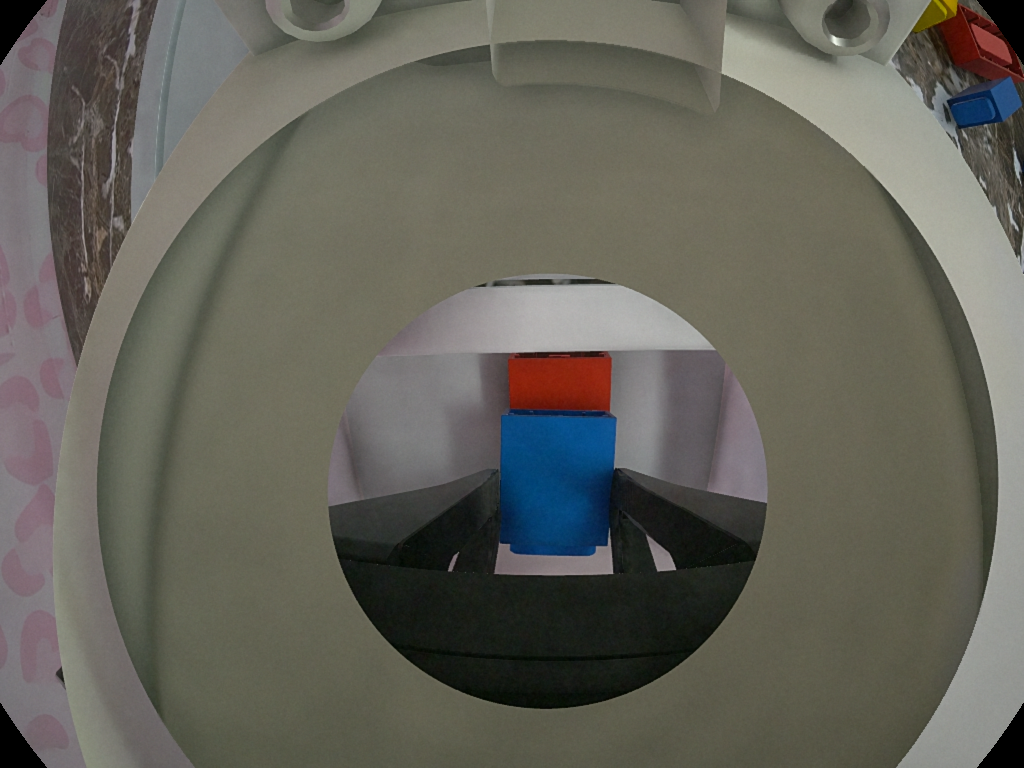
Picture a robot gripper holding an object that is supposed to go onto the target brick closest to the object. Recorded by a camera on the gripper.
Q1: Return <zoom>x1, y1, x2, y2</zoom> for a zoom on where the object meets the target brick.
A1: <zoom>380, 270, 730, 620</zoom>
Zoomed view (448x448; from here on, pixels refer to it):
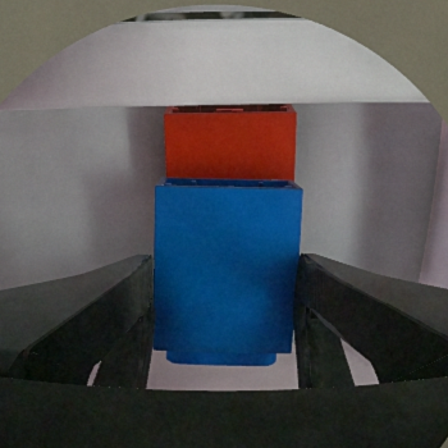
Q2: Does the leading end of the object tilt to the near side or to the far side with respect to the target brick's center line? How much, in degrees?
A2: far side, 14°
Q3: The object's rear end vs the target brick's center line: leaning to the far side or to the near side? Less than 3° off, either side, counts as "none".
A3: near side
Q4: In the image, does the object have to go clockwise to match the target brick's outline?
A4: No.
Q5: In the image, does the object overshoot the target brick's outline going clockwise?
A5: Yes.
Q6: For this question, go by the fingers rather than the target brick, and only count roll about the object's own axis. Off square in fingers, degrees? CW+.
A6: +2°
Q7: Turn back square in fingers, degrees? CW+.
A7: -2°
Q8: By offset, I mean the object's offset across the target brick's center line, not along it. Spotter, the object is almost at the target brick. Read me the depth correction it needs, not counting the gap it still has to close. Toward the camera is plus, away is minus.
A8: +15.0 mm
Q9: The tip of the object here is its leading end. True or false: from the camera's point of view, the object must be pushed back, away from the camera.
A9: False
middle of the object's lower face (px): [224, 255]
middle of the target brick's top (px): [230, 189]
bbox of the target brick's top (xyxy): [162, 111, 298, 257]
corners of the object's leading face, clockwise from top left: [161, 177], [292, 180], [283, 328], [159, 325]
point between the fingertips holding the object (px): [224, 285]
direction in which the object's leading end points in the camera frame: [0.08, -0.05, 1.00]
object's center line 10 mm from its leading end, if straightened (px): [225, 277]
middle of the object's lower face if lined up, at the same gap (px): [231, 199]
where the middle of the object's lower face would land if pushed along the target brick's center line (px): [224, 242]
